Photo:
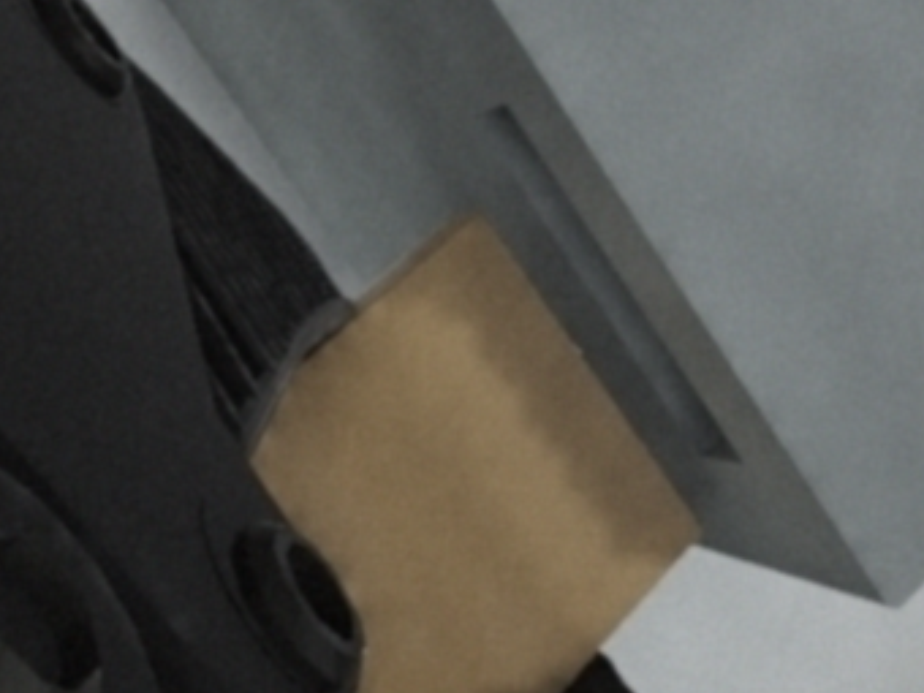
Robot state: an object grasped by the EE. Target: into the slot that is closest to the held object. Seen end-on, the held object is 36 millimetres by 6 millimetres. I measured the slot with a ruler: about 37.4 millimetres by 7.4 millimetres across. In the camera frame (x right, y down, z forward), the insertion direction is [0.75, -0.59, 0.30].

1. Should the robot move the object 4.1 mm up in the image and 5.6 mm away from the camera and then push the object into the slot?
Not yet. That move goes the wrong way. Tilt the object's tail end 4° up in the image and 7° away from the camera, pivoting on its leading end. Shift the object 4.1 mm up in the image and 5.6 mm toward the camera. Then slide it straight in.
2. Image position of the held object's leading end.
(579, 376)
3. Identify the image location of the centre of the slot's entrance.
(609, 290)
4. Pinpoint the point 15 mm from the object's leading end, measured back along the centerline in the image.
(464, 489)
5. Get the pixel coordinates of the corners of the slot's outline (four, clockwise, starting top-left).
(473, 116), (506, 103), (744, 464), (700, 456)
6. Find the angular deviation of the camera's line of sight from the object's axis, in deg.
65°
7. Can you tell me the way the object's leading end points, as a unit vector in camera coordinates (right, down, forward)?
[0.68, -0.61, 0.41]
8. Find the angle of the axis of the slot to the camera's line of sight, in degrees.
68°
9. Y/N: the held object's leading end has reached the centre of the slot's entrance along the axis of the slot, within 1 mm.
no
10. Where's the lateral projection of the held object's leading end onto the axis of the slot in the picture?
(565, 326)
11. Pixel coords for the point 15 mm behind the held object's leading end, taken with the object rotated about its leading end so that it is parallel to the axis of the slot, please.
(452, 483)
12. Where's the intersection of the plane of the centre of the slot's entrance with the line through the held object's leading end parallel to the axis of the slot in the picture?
(621, 341)
